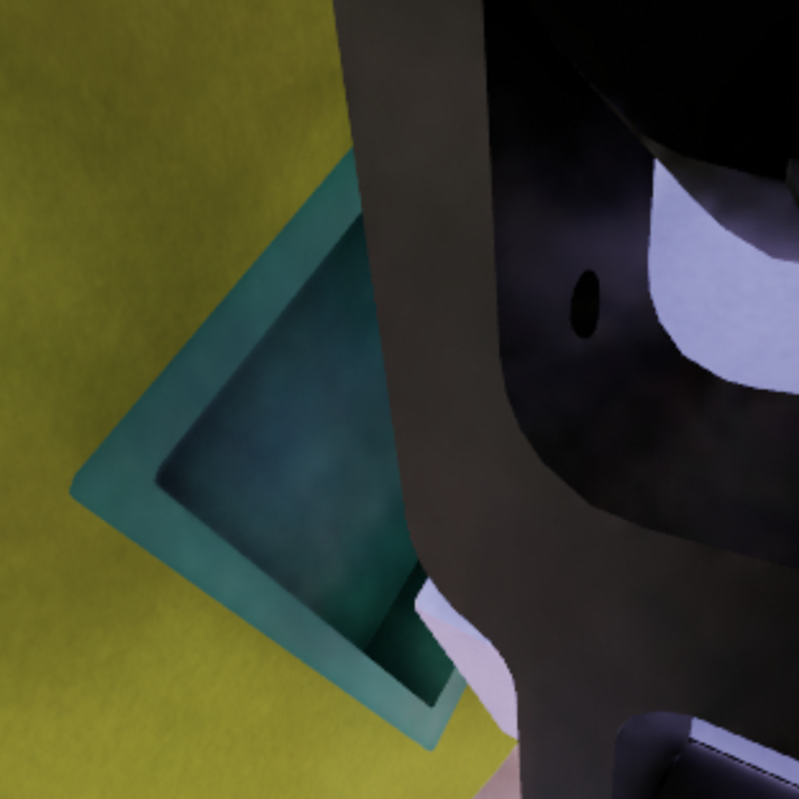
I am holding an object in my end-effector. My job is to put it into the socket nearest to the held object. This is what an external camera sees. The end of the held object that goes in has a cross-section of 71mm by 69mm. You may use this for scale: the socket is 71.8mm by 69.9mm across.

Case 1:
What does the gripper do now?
Swing the object's rear end 9 degrees toward the top of the picture and 16 degrees to the near side, pivoting on its leading end. Turn it 3 degrees clockwise, as seen from its rear end. Move the object 2.2 mm toward the top of the picture and 3.1 mm to the near side. Then push it straight in.
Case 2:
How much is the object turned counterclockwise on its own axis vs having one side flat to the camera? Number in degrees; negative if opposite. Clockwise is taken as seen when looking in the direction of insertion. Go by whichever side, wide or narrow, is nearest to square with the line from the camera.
-26
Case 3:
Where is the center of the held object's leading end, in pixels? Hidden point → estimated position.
(569, 477)
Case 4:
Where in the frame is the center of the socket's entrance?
(438, 441)
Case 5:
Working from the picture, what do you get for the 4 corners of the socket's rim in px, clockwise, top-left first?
(445, 105), (585, 421), (432, 709), (148, 479)
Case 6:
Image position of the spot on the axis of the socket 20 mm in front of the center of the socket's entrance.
(542, 457)
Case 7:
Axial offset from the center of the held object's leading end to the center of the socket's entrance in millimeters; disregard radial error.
23.2 mm
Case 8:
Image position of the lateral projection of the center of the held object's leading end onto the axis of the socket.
(561, 460)
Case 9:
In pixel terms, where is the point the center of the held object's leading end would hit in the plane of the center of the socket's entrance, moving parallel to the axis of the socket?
(447, 456)
